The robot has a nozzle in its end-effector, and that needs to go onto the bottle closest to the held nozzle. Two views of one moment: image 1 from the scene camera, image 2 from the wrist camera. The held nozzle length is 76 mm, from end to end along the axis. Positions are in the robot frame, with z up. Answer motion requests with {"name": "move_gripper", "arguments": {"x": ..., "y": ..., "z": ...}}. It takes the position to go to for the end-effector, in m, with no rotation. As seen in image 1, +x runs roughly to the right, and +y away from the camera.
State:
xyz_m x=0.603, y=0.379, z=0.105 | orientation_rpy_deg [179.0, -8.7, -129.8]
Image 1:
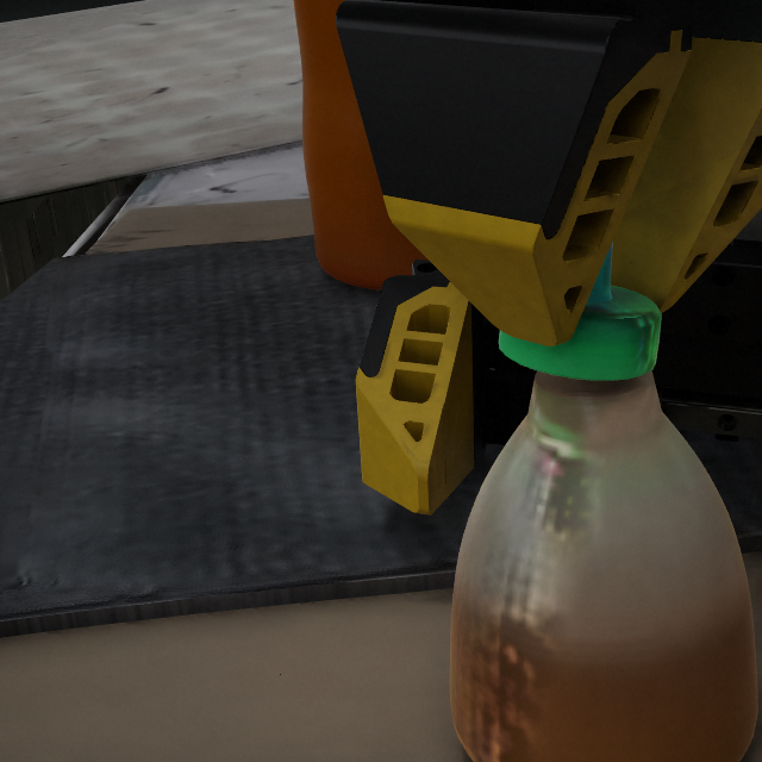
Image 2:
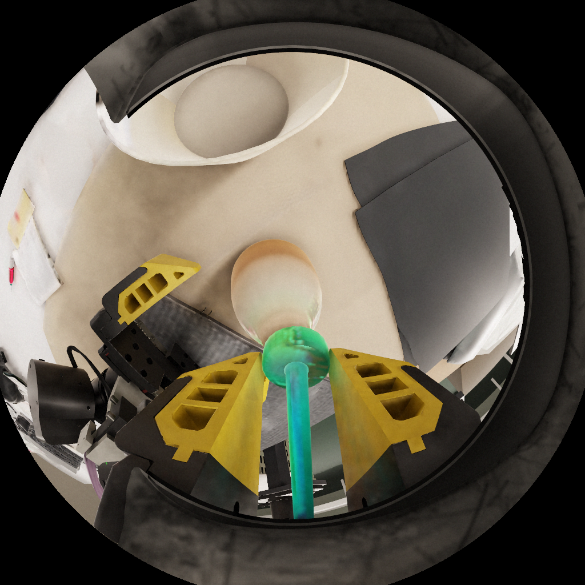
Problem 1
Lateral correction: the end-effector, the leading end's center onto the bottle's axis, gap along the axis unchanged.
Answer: {"name": "move_gripper", "arguments": {"x": 0.606, "y": 0.380, "z": 0.105}}

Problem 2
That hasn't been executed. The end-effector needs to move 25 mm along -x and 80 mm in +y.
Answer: {"name": "move_gripper", "arguments": {"x": 0.578, "y": 0.459, "z": 0.105}}

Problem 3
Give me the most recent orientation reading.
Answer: [179.0, -8.7, -129.8]
